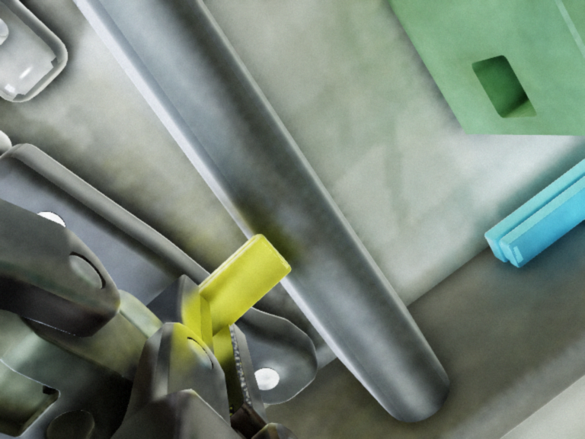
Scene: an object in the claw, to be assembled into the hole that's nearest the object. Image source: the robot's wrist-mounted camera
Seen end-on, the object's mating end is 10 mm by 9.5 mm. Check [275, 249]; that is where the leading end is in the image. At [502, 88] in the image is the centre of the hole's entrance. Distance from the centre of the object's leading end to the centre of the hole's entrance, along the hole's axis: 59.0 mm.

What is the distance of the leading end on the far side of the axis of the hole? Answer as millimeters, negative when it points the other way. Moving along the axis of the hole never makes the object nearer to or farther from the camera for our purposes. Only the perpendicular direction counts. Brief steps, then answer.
Leading end at [275, 249], hole at [502, 88]
Gap along the axis ≈ 59.0 mm
Pushed straight in, it lands at [503, 88]
Its miss has a component of 0.8 px toward the camera
Scale that way ≈ 2.26 px/mm
Offset = 0.8 / 2.26 = 0.4 mm
Answer: -0.4
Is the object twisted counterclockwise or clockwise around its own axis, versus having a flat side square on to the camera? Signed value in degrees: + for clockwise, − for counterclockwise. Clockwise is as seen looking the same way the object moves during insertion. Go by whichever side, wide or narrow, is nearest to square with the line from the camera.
+10
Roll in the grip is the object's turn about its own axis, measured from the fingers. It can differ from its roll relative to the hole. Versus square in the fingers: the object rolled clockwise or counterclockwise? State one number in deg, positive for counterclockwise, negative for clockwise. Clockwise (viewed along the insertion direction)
+8
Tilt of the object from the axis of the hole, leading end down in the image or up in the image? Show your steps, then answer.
Leading end at [275, 249]
10 mm back along its center line: [240, 281]
If it were straight, that would be at [236, 276]
The difference has a component of 5.8 px down in the image
At about 4.77 px/mm, that's 5.8 / 4.77 = 1.2 mm
Its back end leans asin(1.2 / 10) = 7° that way, so its leading end points up in the image
Answer: Up
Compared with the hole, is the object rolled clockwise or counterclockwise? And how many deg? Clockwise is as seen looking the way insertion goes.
Counterclockwise, 4°
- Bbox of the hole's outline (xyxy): [469, 54, 538, 118]
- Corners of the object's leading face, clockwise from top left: [259, 229], [287, 261], [293, 269], [262, 235]
